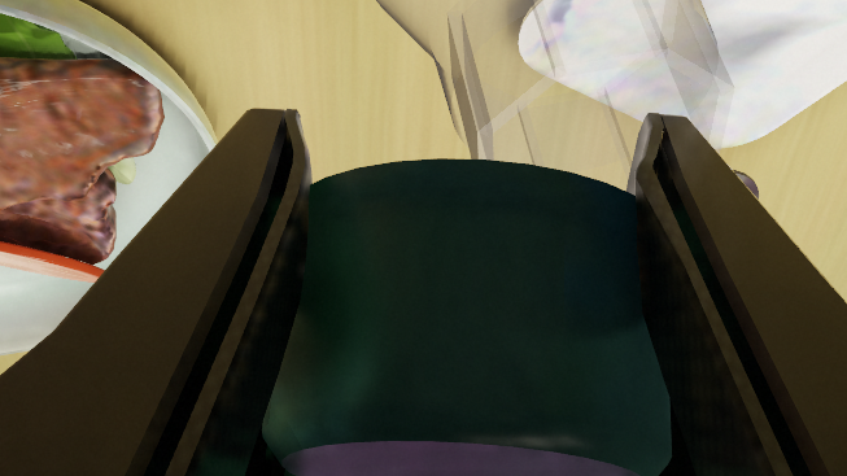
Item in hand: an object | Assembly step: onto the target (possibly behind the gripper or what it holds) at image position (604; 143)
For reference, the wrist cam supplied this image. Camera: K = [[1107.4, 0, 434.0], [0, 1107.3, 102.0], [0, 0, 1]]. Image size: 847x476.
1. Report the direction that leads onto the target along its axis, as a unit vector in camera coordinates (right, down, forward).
[-0.17, -0.75, 0.64]
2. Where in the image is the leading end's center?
(474, 241)
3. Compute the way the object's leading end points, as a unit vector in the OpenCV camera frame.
[0.06, -0.88, 0.47]
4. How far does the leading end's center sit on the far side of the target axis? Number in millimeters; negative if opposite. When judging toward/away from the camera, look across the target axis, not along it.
-6.3
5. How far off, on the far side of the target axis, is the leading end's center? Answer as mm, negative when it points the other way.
-6.3
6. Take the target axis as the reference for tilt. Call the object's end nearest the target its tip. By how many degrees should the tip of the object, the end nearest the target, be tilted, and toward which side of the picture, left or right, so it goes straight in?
16° to the left
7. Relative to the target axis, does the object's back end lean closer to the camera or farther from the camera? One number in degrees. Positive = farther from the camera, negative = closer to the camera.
10
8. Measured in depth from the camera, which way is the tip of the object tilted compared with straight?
Toward the camera
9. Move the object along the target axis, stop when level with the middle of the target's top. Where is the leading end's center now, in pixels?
(451, 143)
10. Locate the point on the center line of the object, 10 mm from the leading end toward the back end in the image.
(468, 362)
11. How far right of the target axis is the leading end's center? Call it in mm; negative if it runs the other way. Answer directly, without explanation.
-13.1
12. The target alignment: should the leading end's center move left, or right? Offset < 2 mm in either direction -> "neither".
right
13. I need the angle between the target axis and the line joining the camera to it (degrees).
55
